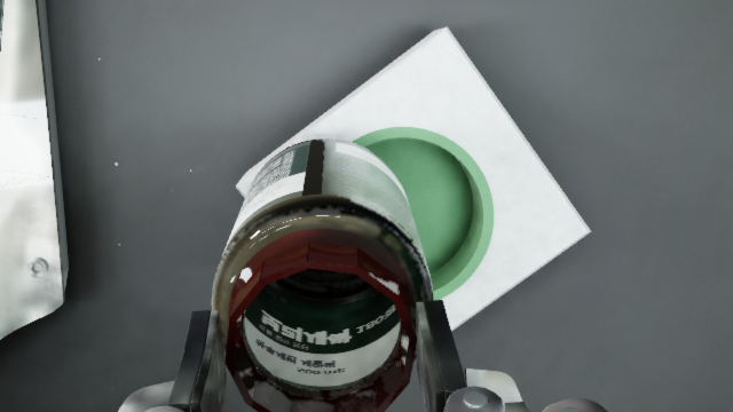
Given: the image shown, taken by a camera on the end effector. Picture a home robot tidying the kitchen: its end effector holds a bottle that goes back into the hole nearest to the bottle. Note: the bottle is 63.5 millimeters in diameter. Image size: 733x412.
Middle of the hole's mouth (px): (402, 219)
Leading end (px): (327, 216)
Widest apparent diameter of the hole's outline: 164 px
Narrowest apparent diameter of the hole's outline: 159 px
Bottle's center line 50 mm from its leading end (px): (325, 261)
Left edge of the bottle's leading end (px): (249, 216)
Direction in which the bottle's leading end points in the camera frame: [-0.03, -0.29, 0.96]
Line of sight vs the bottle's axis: 17.4°
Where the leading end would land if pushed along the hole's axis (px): (327, 213)
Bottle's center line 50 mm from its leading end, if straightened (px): (325, 246)

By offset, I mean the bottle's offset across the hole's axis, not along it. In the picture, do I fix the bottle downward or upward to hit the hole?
Fix it downward in the picture.

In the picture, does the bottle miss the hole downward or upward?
It misses upward in the picture.

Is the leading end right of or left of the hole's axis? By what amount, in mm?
Left, 29.6 mm

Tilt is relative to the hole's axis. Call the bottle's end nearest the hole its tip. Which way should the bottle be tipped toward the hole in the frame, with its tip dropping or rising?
dropping

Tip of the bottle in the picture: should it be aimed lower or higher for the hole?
lower
